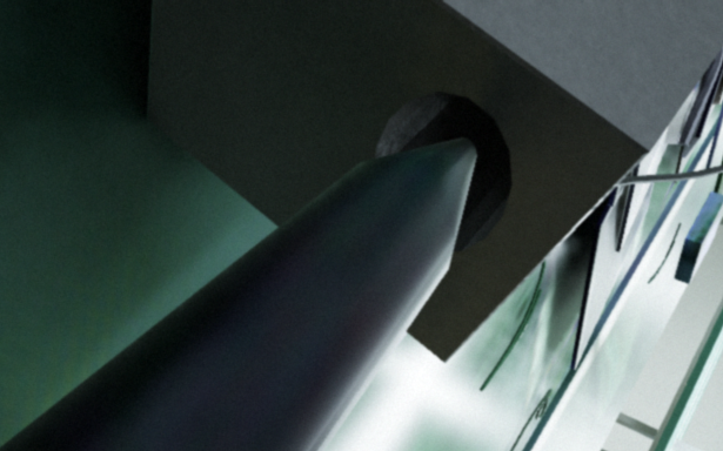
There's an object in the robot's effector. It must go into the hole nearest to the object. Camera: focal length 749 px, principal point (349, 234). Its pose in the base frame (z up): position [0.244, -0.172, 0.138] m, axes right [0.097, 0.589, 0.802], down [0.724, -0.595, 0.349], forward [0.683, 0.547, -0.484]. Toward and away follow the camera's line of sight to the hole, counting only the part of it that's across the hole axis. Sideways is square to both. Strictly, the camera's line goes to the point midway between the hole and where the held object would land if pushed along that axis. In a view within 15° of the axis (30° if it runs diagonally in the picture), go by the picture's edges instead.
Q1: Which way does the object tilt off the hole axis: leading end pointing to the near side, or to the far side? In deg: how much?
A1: Near side, 1.0 degrees
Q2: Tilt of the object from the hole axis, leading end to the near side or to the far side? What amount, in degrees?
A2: Near side, 1.0 degrees
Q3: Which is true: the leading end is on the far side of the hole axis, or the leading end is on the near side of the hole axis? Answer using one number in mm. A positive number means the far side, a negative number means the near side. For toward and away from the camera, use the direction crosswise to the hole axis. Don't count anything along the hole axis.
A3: -14.0
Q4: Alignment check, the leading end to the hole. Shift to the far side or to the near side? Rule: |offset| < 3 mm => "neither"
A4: Far side
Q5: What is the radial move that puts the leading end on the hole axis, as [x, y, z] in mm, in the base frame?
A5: [11.7, 0.0, -7.7]
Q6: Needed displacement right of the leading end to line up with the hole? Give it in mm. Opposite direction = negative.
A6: -0.1
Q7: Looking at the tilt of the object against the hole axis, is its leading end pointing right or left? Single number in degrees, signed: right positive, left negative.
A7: -0.6
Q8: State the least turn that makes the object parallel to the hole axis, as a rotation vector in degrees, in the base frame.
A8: [0, 0, -1]
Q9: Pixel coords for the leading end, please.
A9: (461, 156)
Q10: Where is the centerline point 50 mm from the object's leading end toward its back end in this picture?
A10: (248, 387)
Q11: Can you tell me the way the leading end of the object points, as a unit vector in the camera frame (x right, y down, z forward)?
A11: [0.59, -0.61, 0.53]
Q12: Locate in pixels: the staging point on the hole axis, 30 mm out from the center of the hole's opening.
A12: (334, 289)
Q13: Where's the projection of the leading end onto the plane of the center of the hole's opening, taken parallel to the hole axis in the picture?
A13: (477, 138)
